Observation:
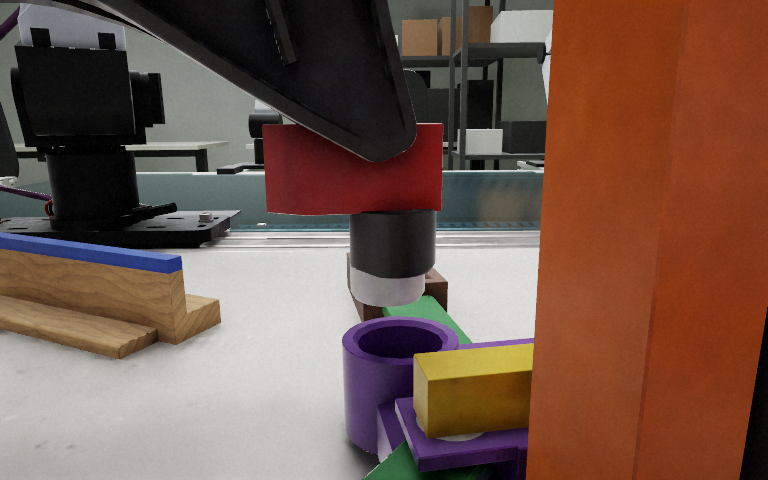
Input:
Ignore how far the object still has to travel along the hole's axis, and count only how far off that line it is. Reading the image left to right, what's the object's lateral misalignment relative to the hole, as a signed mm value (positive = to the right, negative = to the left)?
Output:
-3.6 mm

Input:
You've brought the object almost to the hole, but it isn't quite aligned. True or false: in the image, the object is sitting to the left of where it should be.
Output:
True

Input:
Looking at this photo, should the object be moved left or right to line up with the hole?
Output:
It should be moved right.
